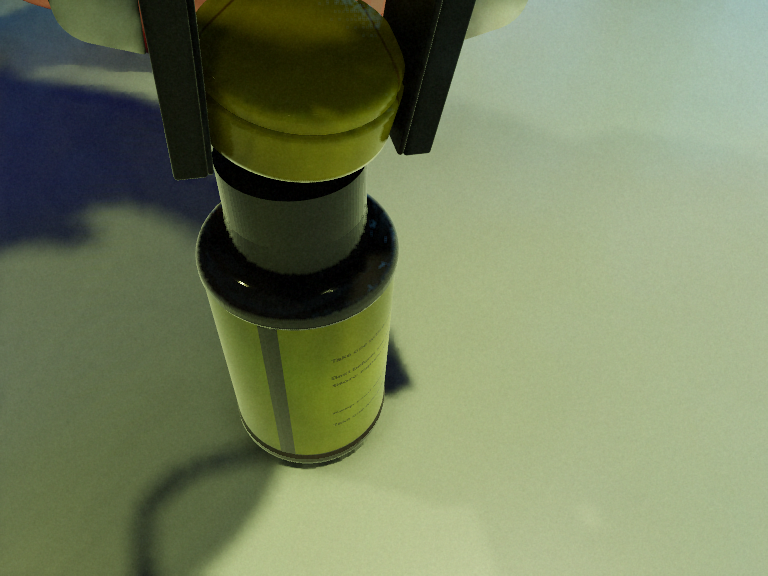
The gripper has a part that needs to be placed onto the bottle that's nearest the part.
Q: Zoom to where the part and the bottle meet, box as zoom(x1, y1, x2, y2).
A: zoom(130, 0, 420, 290)
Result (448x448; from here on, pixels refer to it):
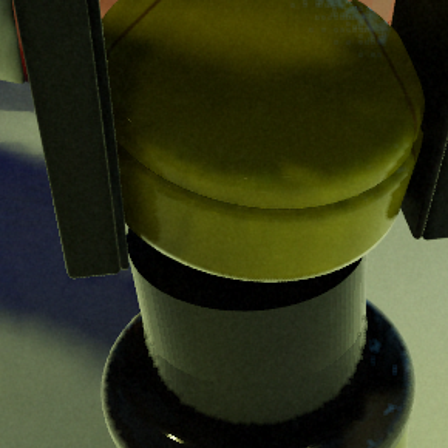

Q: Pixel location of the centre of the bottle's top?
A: [248, 231]

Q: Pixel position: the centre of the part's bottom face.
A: [255, 164]

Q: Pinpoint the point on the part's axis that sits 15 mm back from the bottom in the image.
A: [263, 68]

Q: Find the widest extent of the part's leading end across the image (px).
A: 307 px

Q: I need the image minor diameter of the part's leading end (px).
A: 213 px

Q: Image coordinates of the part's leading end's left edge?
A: [97, 157]

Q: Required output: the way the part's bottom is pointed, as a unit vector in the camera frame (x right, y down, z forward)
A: [-0.19, 0.50, 0.85]

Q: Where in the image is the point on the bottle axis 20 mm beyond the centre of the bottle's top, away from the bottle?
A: [235, 94]

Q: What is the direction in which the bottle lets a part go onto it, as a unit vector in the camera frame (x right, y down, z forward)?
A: [-0.04, 0.65, 0.76]

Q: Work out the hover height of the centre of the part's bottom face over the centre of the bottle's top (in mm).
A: 8.3 mm

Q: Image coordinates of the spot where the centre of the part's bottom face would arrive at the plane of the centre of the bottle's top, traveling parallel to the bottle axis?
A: [260, 217]

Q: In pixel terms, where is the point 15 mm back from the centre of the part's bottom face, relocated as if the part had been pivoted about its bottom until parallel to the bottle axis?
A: [246, 54]

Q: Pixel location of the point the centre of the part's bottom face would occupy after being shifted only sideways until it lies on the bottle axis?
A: [243, 178]

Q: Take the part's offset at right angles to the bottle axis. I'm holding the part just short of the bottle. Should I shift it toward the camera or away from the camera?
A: I should shift it toward the camera.

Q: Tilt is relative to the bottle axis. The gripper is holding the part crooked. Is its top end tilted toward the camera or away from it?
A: toward

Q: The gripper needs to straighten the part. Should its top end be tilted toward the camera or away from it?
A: away

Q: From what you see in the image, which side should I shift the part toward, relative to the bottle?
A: The left

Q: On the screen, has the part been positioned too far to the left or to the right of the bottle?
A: It has been positioned too far to the right.

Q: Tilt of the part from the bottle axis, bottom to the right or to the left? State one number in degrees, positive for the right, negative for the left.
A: -7

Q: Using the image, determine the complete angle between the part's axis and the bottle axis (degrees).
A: 13 degrees
